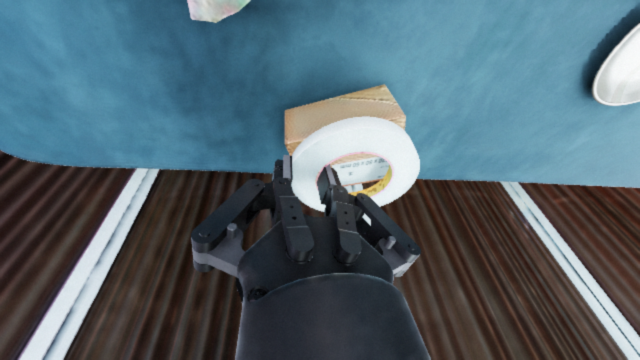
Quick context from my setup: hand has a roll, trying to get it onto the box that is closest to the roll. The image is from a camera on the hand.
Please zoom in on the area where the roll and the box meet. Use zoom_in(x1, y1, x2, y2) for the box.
zoom_in(240, 30, 480, 270)
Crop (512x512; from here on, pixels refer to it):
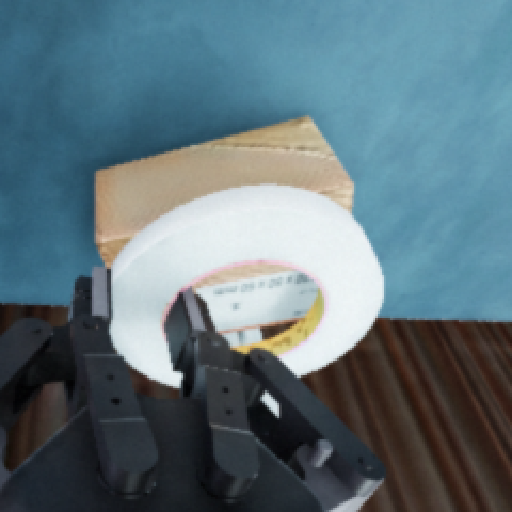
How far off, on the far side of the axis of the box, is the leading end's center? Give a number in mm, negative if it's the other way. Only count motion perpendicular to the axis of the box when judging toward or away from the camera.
-6.2
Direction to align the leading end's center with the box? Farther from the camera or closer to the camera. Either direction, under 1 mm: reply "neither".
Farther
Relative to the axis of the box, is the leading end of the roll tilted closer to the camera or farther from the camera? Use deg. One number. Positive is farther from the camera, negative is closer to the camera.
-1.6
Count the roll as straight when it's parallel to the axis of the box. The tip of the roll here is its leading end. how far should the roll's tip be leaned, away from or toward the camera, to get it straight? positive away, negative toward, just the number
+1.6°
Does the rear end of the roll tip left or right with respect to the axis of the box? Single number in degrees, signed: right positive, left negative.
-1.5
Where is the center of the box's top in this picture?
(231, 282)
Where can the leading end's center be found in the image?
(238, 300)
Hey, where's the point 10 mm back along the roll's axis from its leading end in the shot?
(241, 317)
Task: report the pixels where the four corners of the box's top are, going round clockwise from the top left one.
(92, 241), (356, 183), (343, 314), (143, 350)
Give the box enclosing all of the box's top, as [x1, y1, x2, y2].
[92, 183, 356, 350]
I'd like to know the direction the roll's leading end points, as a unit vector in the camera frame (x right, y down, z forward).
[-0.04, -0.79, 0.61]
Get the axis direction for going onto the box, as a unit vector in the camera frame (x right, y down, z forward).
[-0.06, -0.77, 0.63]
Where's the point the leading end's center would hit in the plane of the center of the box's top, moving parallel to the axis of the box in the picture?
(233, 272)
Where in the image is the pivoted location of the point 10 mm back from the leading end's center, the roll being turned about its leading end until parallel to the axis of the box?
(242, 317)
